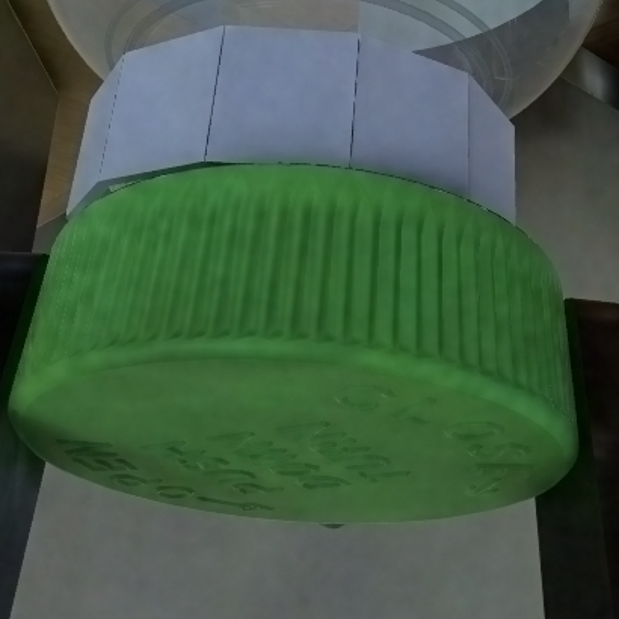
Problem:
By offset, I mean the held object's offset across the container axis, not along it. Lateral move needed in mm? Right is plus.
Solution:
-2.3 mm

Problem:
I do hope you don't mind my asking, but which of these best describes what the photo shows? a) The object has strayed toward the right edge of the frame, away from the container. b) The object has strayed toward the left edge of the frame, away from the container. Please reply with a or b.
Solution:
a

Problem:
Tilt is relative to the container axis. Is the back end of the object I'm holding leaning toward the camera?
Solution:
Yes.

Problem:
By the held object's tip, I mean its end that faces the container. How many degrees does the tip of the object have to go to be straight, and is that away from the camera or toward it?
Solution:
10.3°, toward the camera

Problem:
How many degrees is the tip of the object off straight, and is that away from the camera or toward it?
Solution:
10.3°, away from the camera
